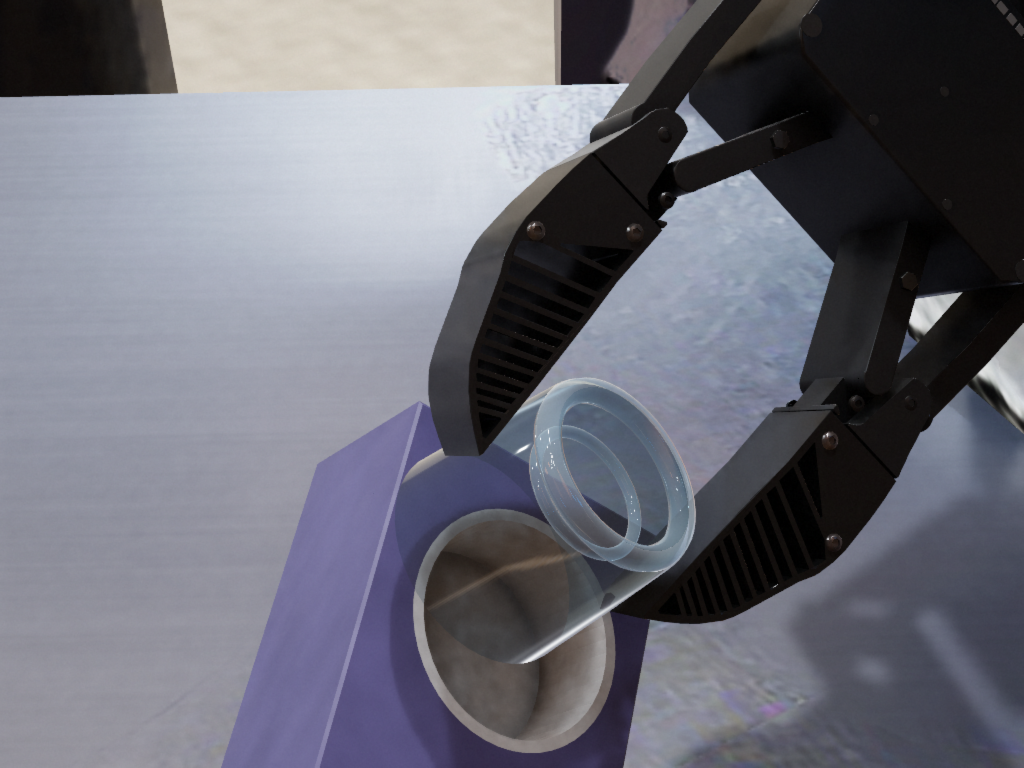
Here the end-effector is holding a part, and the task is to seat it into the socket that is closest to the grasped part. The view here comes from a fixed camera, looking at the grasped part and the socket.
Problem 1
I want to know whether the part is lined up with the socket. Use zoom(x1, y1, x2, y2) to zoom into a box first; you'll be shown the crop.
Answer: zoom(140, 228, 680, 768)
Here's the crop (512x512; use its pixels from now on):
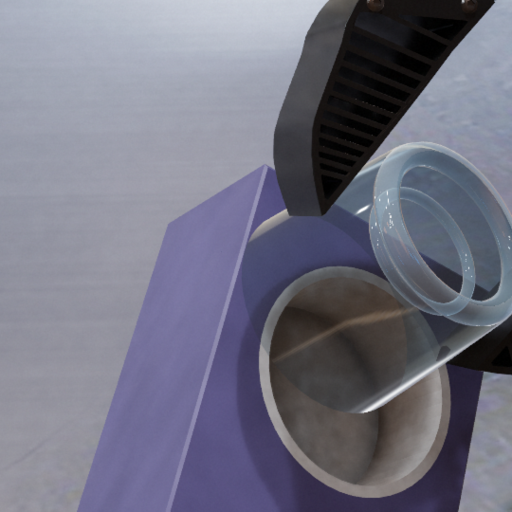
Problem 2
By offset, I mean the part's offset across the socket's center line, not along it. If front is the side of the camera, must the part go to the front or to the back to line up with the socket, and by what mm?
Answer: To the back, 12 mm.
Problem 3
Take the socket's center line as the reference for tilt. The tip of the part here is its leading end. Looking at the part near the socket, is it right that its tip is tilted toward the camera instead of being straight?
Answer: Yes
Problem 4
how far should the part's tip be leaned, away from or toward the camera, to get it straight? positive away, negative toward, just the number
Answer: +11°
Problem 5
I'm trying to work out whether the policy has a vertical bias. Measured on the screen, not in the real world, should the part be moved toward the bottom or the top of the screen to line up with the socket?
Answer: Bottom
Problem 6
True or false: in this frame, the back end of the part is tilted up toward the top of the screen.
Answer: True
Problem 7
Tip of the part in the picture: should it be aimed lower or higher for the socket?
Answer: higher
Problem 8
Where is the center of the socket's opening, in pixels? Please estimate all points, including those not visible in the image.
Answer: [358, 379]
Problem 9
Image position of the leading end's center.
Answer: [327, 310]
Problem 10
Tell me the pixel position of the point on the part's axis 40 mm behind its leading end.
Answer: [448, 234]
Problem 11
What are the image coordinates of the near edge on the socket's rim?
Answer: [279, 415]
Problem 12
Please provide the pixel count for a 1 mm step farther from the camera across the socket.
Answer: 3.3
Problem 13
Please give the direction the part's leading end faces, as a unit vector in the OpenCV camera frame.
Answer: [-0.66, 0.47, 0.59]
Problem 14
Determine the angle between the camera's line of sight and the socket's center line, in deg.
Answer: 39°
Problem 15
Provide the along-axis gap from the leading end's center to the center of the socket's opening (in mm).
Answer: 14 mm
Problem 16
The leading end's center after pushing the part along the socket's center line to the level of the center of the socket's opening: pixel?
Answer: [293, 326]
